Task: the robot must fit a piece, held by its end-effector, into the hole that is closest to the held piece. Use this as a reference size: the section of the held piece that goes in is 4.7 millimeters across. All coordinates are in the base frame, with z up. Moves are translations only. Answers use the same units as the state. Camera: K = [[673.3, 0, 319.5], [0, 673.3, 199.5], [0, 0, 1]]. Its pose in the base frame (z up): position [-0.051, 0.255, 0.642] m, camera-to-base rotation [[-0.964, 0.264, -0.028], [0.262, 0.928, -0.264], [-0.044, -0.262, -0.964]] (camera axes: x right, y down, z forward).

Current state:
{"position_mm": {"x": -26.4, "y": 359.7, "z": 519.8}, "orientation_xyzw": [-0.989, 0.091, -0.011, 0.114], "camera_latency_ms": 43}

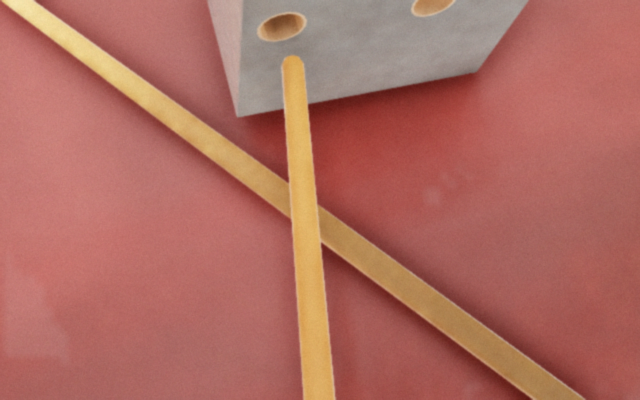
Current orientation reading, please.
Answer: [-0.989, 0.091, -0.011, 0.114]

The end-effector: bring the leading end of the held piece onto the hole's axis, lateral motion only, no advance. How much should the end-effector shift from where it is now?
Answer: {"x": 0.3, "y": 0.0, "z": 3.4}
